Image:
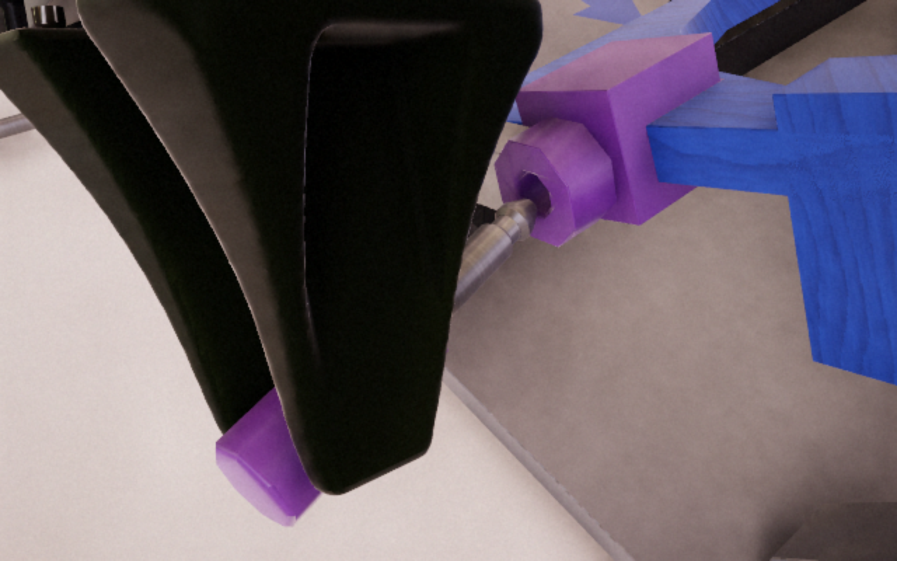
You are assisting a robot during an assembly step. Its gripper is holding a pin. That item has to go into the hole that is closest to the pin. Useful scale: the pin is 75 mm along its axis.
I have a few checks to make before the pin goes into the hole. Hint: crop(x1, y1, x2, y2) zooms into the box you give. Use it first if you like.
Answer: crop(390, 120, 610, 340)
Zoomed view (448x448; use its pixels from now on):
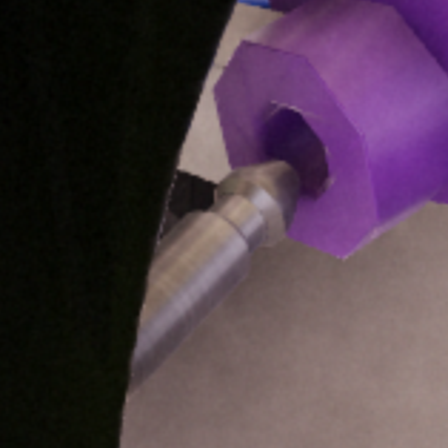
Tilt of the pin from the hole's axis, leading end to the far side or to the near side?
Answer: far side
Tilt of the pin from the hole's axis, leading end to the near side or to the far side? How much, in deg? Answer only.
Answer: far side, 9°
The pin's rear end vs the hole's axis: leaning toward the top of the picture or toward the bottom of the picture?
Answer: down
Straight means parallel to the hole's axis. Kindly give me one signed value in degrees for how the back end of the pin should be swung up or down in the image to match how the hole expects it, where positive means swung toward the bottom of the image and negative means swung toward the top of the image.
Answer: -10°
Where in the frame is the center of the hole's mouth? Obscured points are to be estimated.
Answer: (291, 150)
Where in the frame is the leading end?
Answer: (284, 176)
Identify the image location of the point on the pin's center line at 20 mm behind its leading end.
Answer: (164, 298)
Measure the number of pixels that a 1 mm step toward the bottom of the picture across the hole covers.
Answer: 10.3
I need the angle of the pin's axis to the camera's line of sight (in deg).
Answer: 50°
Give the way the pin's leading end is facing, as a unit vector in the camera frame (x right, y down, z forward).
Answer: [0.60, -0.60, 0.53]
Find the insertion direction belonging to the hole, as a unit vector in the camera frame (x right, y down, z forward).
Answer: [0.76, -0.50, 0.41]
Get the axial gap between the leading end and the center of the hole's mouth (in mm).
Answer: 2 mm
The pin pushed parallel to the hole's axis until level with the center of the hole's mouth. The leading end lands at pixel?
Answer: (298, 166)
